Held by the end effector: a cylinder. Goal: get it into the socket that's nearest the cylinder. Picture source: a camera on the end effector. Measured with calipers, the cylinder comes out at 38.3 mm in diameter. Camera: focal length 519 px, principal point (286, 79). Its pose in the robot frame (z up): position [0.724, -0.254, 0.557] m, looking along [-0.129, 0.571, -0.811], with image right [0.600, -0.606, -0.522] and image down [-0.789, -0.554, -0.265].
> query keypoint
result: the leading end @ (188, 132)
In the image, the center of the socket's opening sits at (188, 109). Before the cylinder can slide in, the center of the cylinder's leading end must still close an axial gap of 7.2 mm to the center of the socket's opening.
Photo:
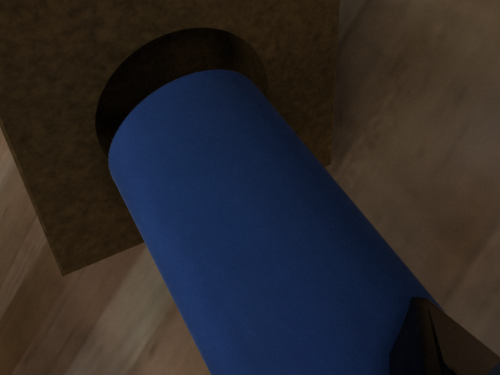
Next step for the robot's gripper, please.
Swing the cylinder's back end 12 degrees closer to the camera, pivoting on its leading end. Move the cylinder 3.0 mm right. Then slide it straight in.

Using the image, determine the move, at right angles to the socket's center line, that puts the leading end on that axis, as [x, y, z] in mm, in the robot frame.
[2.7, -0.3, -1.3]

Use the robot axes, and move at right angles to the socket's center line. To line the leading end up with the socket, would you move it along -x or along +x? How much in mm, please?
+x, 2.7 mm

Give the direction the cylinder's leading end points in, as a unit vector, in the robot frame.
[0.08, 1.00, -0.01]

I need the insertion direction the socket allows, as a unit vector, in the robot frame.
[0.00, 0.98, -0.20]
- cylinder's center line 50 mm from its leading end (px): (312, 320)
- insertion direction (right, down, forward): [-0.49, -0.49, 0.72]
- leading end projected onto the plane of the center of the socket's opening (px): (177, 115)
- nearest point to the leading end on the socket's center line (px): (199, 125)
